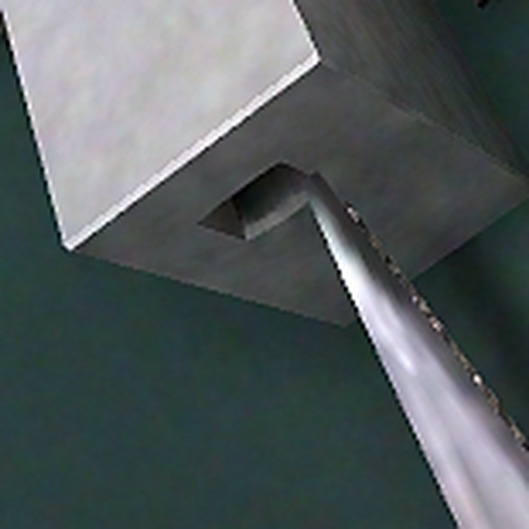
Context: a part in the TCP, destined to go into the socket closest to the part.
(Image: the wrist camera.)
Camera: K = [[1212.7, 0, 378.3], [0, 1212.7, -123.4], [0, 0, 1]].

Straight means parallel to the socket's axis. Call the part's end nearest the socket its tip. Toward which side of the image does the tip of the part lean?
Left
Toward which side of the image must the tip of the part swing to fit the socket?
Right
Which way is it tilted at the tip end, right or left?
left
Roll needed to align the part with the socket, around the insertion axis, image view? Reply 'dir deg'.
ccw 12
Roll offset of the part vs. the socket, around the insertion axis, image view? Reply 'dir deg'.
cw 12
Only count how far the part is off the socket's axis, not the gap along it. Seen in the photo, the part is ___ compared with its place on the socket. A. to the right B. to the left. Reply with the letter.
A
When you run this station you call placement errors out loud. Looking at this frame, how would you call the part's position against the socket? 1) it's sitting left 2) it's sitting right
2
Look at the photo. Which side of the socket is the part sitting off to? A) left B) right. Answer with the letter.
B
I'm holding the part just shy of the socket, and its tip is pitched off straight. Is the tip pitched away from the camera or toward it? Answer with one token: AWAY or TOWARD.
AWAY
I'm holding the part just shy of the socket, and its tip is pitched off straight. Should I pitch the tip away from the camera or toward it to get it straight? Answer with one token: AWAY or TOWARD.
TOWARD
